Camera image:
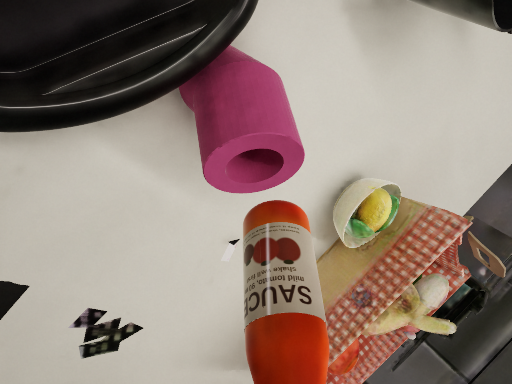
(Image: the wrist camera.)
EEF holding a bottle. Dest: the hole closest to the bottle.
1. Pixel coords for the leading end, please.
[274, 215]

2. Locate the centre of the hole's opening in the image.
[254, 167]

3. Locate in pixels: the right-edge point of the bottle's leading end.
[302, 211]

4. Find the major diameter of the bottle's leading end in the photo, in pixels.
55

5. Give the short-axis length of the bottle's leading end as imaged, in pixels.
34

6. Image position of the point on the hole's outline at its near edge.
[250, 149]

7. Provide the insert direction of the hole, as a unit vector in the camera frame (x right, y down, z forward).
[-0.19, -0.85, 0.49]

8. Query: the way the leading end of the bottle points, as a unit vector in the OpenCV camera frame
[-0.04, -0.74, 0.67]

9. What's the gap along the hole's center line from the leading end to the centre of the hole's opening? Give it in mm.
34 mm

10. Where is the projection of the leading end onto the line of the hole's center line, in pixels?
[268, 226]

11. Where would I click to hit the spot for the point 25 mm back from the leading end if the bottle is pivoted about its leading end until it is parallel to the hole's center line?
[287, 268]

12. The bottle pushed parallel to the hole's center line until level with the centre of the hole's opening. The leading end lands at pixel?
[259, 154]

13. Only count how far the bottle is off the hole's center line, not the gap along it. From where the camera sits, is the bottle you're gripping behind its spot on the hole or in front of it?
In front

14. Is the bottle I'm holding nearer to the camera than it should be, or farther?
It's nearer than it should be.

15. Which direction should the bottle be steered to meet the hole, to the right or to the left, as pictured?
It should be steered to the left.

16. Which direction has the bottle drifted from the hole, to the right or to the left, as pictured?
It has drifted to the right.

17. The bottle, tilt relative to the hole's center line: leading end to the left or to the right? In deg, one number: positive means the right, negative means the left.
7

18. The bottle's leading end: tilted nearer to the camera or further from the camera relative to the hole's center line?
further

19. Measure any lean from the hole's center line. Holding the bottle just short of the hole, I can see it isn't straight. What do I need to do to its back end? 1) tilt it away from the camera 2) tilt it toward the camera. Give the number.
1
